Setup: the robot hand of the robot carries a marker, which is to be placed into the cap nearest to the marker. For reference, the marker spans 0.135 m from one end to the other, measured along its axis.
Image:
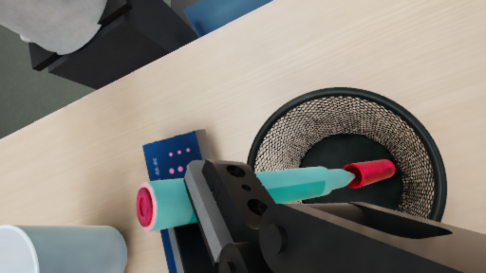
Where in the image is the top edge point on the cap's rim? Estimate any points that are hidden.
[348, 165]

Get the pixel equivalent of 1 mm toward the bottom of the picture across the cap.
1.5

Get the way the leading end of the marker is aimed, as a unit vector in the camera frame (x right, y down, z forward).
[0.76, 0.02, 0.65]

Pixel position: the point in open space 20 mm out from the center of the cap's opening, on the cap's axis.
[333, 180]

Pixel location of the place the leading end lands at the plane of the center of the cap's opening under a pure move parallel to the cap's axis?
[358, 174]

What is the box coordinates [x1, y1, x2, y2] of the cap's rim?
[343, 165, 361, 186]

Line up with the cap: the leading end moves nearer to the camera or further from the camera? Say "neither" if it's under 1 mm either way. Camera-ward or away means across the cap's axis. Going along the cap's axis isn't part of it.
Further

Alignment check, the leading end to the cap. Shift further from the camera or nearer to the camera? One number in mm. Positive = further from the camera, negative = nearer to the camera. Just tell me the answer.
4.9

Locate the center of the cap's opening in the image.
[352, 176]

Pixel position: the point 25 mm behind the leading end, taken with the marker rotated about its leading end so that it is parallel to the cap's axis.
[328, 181]

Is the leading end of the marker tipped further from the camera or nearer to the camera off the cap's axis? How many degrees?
6.6 degrees further

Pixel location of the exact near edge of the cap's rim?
[361, 174]

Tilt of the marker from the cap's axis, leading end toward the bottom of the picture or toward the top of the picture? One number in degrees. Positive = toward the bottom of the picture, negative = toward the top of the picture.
2.2

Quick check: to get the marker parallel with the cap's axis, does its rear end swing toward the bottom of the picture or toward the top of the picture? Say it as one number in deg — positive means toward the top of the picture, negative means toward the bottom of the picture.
-2.2
